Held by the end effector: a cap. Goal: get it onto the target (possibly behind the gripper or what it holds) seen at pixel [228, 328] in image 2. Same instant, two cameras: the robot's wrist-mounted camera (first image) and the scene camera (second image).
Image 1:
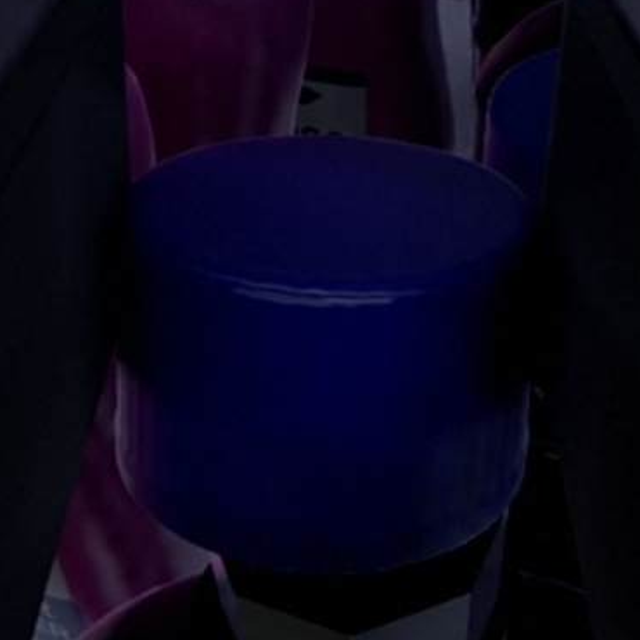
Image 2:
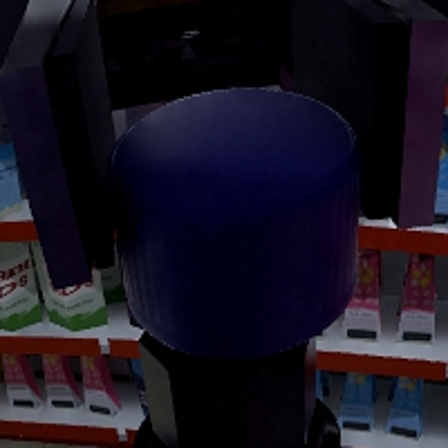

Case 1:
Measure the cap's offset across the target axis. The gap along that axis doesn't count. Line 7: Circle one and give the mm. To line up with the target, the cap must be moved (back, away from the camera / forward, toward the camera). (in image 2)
Forward, toward the camera, 1 mm
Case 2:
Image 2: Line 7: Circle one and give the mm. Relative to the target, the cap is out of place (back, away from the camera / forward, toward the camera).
Back, away from the camera, 1 mm
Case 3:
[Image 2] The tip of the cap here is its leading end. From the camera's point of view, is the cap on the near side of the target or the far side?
The far side.
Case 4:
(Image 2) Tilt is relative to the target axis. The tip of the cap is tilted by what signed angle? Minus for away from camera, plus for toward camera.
-17°
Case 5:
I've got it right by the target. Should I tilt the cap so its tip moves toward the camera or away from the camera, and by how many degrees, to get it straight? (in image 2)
Tip toward the camera, 17°
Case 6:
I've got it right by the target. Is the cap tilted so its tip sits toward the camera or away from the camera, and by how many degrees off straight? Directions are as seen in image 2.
Tip away from the camera, 17°
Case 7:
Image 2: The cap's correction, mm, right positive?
-2 mm
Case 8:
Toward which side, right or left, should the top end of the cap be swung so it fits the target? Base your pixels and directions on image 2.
right
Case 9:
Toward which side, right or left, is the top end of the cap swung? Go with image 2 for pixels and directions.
left
